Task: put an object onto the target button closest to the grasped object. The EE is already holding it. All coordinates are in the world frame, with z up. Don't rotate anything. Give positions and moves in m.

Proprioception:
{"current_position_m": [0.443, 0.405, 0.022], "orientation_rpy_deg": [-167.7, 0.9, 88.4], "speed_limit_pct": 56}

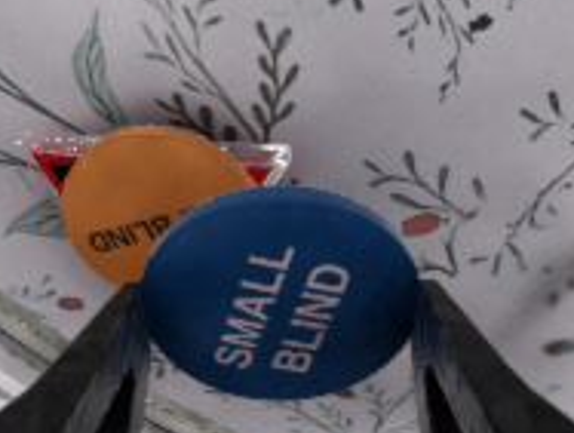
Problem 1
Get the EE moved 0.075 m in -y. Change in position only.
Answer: [0.000, -0.075, 0.000]
